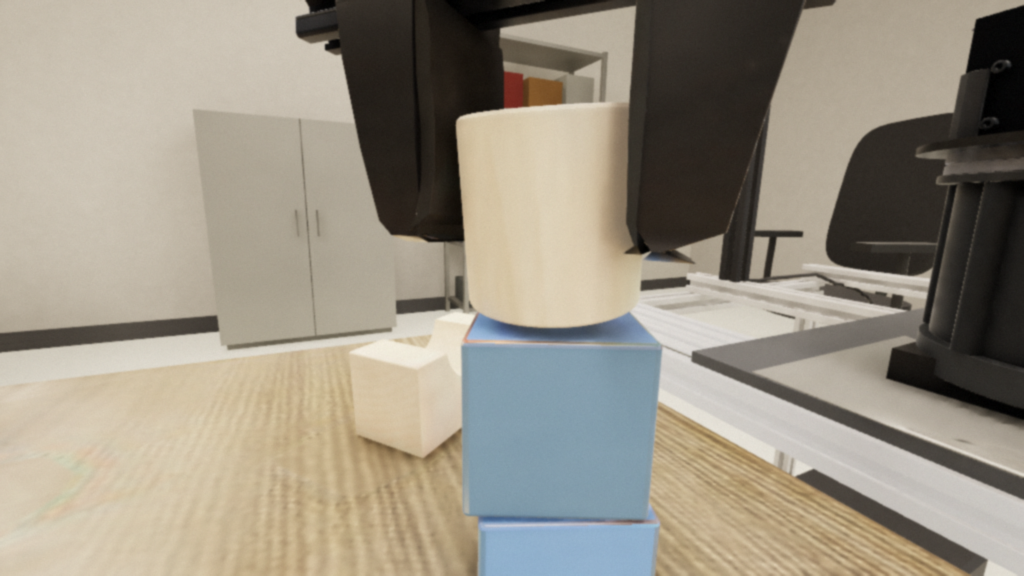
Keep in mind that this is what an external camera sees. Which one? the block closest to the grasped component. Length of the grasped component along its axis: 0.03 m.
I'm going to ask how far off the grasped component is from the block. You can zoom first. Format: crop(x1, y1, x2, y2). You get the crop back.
crop(330, 80, 690, 440)
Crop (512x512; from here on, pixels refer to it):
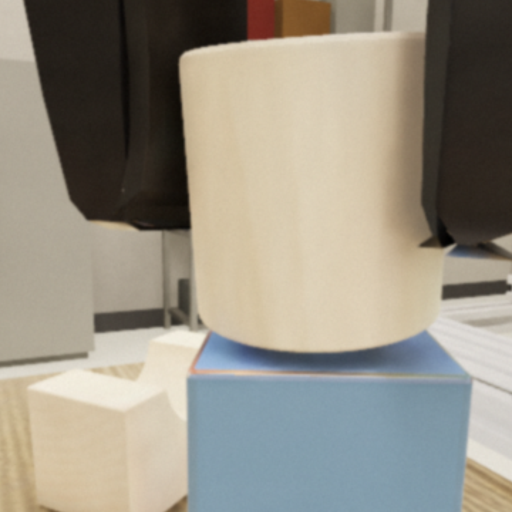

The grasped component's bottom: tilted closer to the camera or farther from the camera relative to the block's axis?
Farther

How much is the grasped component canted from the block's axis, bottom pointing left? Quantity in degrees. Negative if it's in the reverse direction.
-3

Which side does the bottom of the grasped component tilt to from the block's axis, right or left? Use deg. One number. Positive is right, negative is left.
+3

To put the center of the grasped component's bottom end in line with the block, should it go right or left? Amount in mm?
1 mm right

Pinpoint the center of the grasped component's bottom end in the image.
[317, 305]

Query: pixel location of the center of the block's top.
[320, 336]

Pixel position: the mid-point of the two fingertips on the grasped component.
[310, 244]

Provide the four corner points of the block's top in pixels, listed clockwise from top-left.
[213, 308], [415, 313], [479, 378], [184, 371]

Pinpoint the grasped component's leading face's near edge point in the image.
[315, 354]

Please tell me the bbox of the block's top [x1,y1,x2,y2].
[184, 308, 479, 378]

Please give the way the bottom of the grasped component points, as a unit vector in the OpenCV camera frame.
[0.04, 0.95, 0.32]

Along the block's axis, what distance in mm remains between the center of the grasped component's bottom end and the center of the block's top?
4 mm

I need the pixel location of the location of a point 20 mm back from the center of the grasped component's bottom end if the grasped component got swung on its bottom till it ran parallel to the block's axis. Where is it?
[323, 139]

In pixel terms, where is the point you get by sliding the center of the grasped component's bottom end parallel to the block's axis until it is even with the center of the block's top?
[315, 337]
